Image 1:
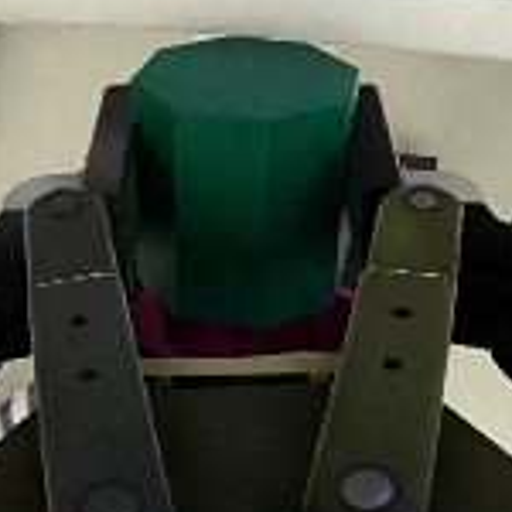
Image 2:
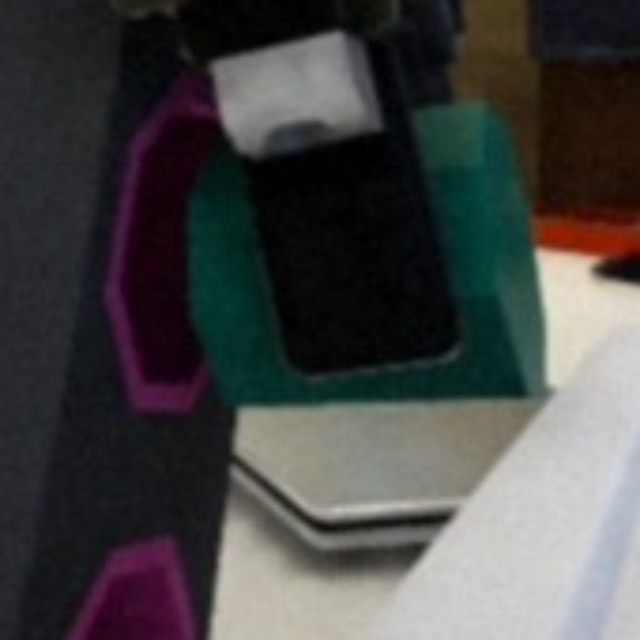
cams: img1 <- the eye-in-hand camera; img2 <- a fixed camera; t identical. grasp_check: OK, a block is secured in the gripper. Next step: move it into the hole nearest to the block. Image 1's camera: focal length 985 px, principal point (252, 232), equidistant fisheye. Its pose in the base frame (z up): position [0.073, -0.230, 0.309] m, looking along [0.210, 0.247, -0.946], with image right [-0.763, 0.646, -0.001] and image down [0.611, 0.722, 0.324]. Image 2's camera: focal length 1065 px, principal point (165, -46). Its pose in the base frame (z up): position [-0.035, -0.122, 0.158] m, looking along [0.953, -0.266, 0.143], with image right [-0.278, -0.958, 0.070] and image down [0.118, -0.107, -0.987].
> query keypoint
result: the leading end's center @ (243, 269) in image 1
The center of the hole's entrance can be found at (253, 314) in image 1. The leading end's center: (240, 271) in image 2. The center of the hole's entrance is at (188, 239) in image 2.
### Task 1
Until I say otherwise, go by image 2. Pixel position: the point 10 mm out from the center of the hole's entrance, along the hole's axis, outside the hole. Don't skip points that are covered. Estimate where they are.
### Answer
(251, 247)
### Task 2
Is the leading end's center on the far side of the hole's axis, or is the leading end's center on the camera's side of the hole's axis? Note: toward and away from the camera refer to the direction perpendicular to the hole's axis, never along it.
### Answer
far side
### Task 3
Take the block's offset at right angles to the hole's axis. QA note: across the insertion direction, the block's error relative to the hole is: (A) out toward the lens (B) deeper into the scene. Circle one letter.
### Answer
B
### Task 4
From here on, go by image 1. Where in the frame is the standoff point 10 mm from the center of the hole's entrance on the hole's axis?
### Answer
(254, 265)
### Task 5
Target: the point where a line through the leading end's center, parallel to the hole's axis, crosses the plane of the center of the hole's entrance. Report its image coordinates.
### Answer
(242, 306)
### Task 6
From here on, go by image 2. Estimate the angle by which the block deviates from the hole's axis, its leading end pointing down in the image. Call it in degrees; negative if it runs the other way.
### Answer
11
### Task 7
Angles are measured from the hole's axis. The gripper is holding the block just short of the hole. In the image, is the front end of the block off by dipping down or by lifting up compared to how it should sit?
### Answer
down
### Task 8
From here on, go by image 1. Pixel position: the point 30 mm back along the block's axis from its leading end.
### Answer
(246, 124)
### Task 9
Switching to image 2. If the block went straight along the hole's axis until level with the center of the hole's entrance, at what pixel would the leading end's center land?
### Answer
(192, 265)
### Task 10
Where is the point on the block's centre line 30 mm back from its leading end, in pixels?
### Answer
(442, 254)
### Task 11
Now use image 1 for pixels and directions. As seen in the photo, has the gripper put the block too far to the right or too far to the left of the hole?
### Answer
It has put it too far to the left.
